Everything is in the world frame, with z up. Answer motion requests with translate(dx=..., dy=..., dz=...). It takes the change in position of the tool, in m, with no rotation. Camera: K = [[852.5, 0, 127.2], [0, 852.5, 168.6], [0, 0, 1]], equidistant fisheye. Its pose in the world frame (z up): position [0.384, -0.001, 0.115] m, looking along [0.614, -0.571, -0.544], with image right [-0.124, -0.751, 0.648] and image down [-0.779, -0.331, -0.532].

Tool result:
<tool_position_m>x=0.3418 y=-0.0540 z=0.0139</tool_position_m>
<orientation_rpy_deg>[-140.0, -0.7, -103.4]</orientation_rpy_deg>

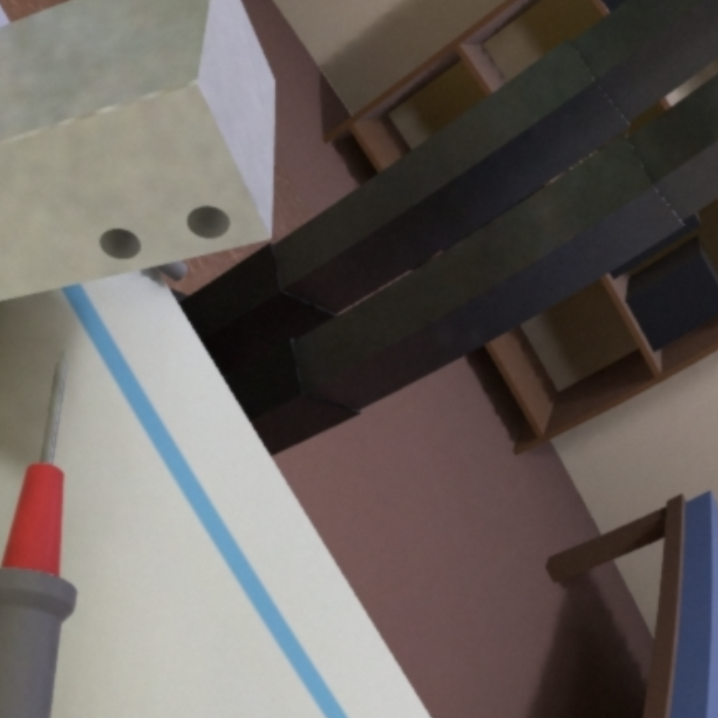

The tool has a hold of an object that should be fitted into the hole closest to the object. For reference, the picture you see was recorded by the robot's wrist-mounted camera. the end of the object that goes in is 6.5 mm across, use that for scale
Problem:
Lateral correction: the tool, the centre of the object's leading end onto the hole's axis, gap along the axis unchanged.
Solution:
translate(dx=-0.0011, dy=-0.0030, dz=0.0044)
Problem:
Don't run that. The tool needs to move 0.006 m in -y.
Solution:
translate(dx=0.0000, dy=-0.0060, dz=0.0000)
